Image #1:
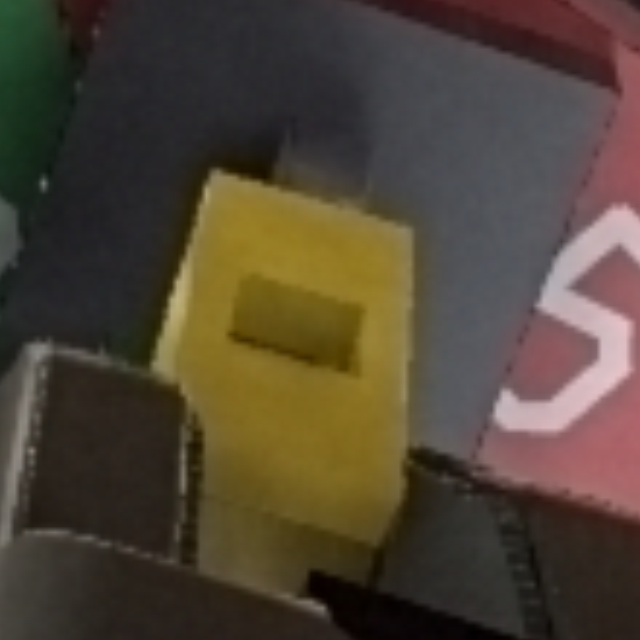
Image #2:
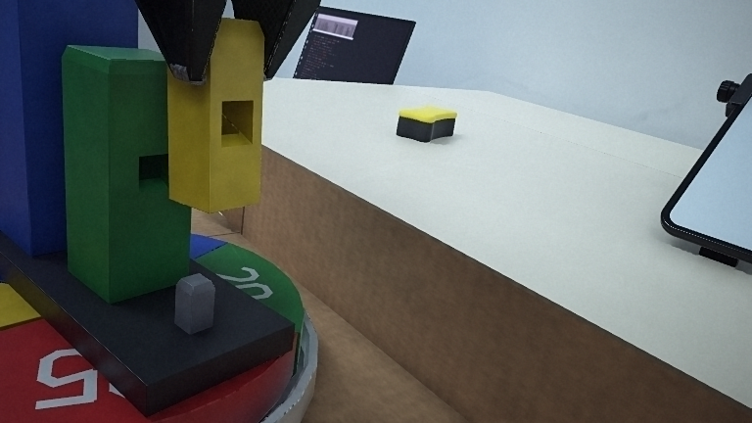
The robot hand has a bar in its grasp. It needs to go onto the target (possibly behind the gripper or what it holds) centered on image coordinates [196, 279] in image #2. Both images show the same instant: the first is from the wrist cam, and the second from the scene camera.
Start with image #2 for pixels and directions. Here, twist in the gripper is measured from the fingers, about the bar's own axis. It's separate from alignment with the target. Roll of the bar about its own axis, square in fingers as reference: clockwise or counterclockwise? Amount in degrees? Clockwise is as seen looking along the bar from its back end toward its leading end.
Counterclockwise, 0.5°
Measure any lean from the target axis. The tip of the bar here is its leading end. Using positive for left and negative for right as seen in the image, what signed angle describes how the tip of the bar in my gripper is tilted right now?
-2.6°
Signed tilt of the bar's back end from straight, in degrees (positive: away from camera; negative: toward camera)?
+3.6°
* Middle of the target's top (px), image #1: [315, 221]
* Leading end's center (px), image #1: [283, 286]
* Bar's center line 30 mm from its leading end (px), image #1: [254, 519]
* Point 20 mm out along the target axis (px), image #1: [309, 328]
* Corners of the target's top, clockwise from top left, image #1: [291, 174], [365, 200], [339, 268], [266, 243]
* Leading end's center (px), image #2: [215, 201]
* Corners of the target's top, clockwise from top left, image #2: [177, 277], [199, 271], [214, 280], [192, 287]
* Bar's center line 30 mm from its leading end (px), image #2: [216, 61]
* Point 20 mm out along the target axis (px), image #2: [200, 197]
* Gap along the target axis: 1.93 cm
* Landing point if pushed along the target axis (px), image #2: [210, 279]
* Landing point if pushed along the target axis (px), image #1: [291, 187]
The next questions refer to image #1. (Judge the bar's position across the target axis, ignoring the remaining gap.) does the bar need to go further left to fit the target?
no
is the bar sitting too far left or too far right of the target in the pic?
too far left
